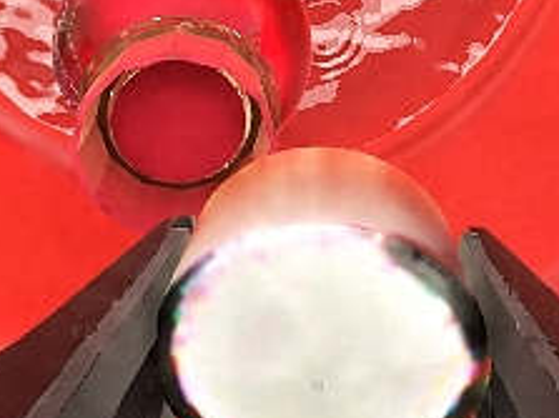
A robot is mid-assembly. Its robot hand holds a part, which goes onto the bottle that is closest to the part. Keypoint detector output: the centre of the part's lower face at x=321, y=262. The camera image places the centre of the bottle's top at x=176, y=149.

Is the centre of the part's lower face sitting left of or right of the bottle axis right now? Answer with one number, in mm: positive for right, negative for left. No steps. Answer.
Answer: 24.3

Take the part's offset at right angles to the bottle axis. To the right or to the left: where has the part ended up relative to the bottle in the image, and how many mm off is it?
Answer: To the right, 24.3 mm

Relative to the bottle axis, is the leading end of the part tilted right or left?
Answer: Right

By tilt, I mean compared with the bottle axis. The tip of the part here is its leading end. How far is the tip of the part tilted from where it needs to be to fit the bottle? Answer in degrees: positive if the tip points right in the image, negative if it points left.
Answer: +12°

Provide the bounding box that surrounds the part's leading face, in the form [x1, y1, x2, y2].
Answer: [193, 144, 454, 364]

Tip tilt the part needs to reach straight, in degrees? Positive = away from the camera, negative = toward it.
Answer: +2°

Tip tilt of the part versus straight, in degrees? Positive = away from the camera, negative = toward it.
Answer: -2°

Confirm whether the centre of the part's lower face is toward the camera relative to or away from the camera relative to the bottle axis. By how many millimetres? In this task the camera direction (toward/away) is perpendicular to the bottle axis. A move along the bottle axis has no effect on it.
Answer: 15.2 mm away

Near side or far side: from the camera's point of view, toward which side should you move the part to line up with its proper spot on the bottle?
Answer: Near side

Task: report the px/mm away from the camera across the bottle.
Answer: 4.7

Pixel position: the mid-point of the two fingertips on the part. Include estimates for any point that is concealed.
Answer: x=322, y=251

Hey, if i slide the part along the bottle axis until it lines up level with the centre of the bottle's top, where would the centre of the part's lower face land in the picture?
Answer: x=302, y=200

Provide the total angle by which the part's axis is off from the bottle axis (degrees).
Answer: 12
